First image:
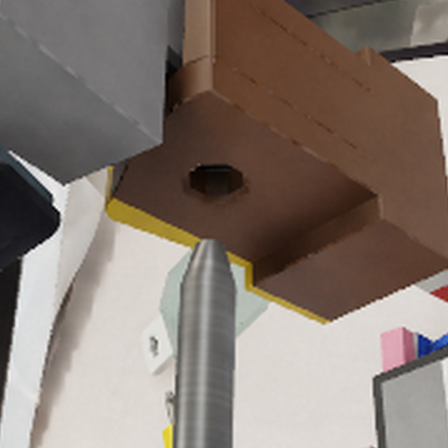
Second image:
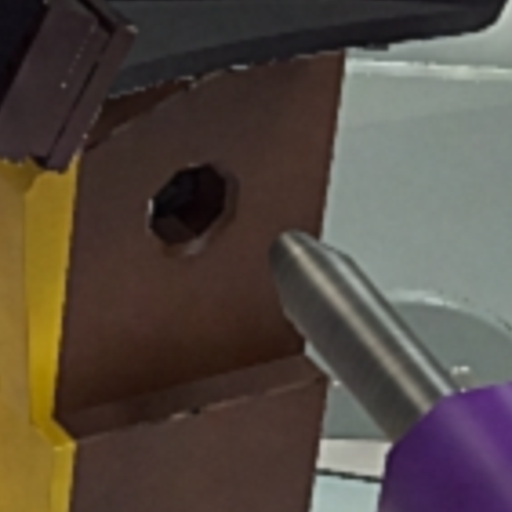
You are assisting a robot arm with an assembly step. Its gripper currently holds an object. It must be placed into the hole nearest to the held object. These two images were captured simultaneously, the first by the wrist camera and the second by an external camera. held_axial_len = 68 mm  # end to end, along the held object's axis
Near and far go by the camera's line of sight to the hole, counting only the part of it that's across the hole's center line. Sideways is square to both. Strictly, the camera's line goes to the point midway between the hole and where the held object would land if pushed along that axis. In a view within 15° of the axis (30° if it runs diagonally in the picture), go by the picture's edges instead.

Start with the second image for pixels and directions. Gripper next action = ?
Tilt the object's tail end 6° up in the image, pivoting on its leading end. Shift the object 3 mm down in the image. Then guide it straight in.
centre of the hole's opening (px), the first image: (215, 184)
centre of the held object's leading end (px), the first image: (210, 244)
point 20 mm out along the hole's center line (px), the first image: (213, 316)
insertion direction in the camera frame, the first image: [-0.05, -0.87, 0.49]
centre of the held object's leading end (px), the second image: (286, 247)
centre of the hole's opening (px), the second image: (192, 209)
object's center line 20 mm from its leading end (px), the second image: (402, 387)
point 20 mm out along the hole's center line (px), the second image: (321, 330)
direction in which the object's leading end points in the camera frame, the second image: [-0.41, -0.57, 0.72]
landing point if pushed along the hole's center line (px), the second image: (214, 180)
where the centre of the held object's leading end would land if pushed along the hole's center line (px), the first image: (211, 171)
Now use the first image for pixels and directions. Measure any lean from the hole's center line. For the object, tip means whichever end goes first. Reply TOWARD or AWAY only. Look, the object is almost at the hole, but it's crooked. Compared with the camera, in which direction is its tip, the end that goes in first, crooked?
TOWARD
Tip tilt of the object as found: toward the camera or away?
As found, the tip is tilted 6° toward the camera.
